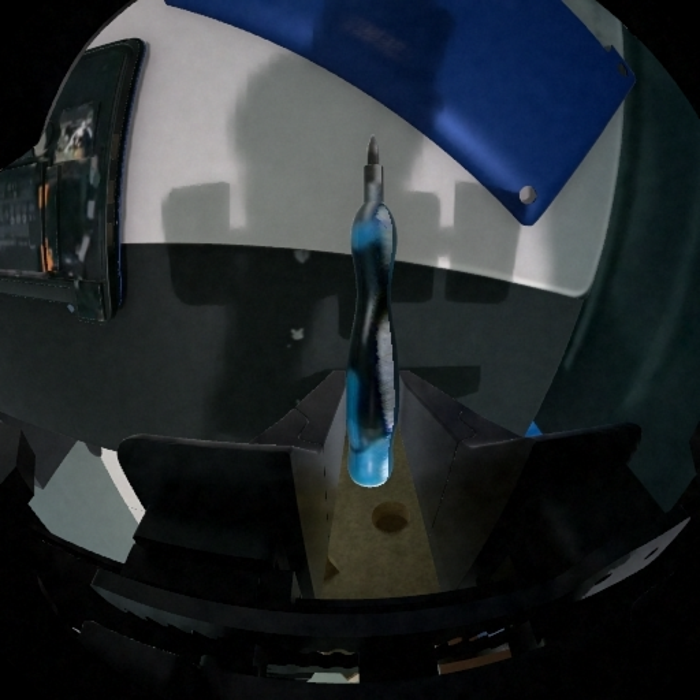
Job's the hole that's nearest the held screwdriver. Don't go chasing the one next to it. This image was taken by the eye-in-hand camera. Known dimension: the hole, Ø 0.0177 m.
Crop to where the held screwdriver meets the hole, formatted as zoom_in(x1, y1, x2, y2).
zoom_in(220, 280, 520, 580)
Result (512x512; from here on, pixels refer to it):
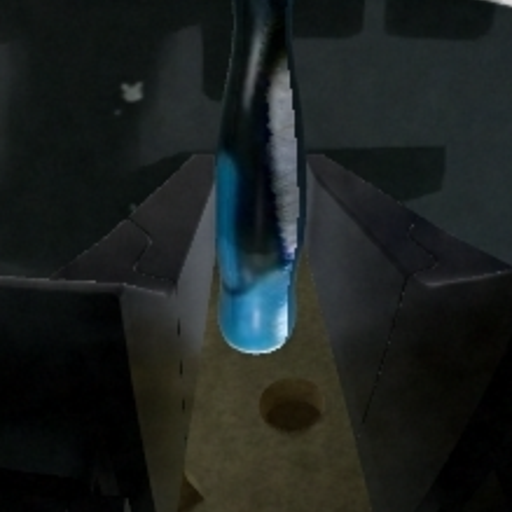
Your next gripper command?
Tilt the held screwdriver's back end 8 deg left and 12 deg toward the camera, pivoting on its leading end. Shift the held screwdriver 6.9 mm right. Then slide it straight in.
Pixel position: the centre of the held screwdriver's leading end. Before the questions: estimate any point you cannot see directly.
(255, 337)
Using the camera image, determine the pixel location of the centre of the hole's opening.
(291, 404)
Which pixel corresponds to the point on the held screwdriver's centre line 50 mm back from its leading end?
(262, 127)
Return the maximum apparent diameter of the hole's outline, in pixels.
67 px
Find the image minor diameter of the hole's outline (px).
55 px
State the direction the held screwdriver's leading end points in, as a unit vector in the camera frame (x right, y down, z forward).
[0.00, 0.96, 0.28]
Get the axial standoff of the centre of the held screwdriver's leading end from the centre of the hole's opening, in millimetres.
30.7 mm
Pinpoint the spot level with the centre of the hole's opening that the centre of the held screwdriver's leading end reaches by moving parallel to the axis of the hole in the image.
(265, 405)
